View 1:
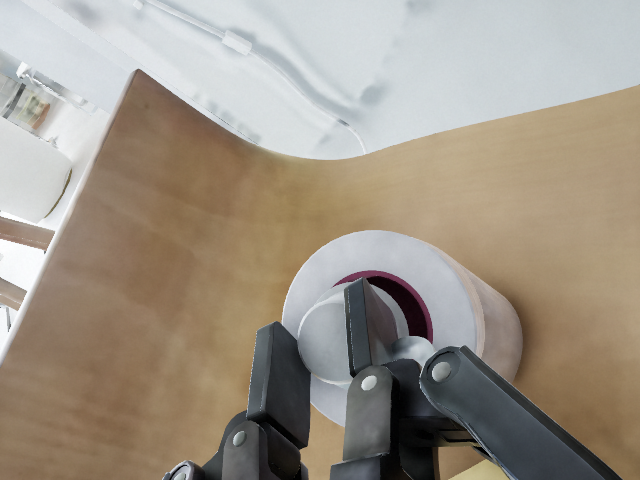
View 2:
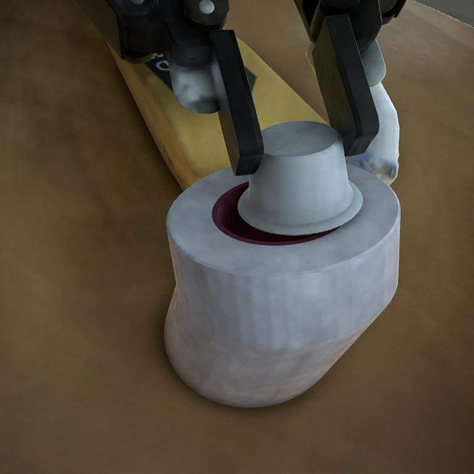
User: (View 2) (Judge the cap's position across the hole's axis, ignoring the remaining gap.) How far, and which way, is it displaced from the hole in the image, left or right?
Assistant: 5.8 mm right
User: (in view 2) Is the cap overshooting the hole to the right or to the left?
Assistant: right
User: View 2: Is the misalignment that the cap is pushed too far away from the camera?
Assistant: Yes
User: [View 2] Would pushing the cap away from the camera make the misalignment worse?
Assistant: Yes
